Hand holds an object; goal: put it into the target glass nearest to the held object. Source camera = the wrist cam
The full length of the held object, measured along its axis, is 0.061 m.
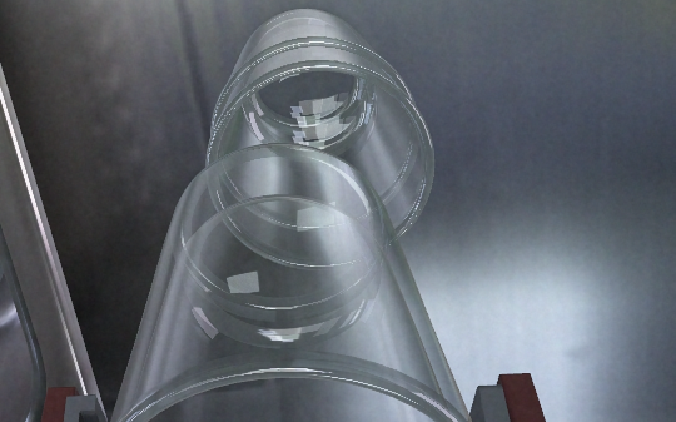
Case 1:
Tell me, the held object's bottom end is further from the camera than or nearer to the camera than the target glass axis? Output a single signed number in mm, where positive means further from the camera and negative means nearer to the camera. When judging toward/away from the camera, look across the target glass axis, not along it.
-4.9

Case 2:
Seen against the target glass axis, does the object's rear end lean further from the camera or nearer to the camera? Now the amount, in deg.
Further, 10°

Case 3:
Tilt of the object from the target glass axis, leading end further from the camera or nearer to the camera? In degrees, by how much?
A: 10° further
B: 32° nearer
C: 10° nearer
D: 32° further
C

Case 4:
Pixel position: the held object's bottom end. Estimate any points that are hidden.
[278, 229]

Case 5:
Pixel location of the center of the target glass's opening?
[319, 171]

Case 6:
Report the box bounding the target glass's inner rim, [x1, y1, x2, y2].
[214, 71, 426, 264]

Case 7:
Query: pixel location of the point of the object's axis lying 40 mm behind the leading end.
[284, 393]

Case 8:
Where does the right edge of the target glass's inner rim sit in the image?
[426, 162]

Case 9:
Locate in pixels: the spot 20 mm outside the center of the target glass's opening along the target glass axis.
[325, 210]

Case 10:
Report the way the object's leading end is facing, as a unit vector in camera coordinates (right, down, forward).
[0.06, -0.51, 0.86]

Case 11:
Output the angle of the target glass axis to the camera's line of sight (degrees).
24°

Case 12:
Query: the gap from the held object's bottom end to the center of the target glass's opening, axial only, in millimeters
36.4 mm

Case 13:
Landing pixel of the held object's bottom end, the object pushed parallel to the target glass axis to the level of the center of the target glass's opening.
[276, 155]
